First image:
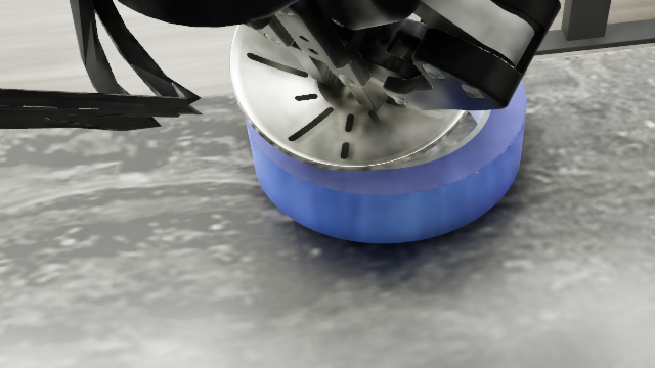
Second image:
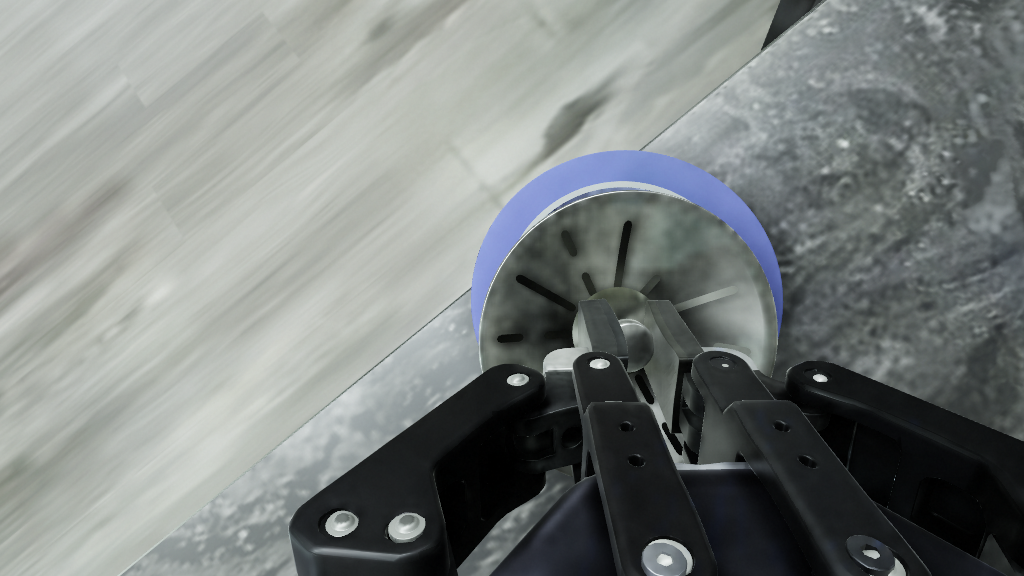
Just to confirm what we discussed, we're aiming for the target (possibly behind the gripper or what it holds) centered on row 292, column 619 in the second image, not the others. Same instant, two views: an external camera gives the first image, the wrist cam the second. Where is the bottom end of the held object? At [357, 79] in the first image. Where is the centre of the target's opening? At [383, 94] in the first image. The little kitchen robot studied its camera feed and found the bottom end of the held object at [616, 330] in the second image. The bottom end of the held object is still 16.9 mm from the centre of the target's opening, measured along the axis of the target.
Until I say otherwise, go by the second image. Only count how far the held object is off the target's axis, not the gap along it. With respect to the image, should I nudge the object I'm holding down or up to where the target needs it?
up

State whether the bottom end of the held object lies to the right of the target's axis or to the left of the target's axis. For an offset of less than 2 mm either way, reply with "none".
none

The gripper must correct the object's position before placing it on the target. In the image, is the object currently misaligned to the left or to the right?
To the left

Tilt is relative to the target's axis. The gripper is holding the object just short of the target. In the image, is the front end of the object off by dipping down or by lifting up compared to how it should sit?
up
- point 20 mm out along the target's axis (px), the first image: [381, 50]
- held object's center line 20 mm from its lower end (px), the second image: [631, 344]
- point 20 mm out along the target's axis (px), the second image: [618, 281]
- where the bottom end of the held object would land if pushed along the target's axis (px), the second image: [616, 336]
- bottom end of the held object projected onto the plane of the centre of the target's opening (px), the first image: [359, 116]

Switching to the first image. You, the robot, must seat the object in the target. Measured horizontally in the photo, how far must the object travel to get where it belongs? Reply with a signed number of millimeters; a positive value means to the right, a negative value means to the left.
+9.1 mm

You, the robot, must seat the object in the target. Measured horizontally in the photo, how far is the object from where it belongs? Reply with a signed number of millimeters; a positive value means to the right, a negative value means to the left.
-9.1 mm
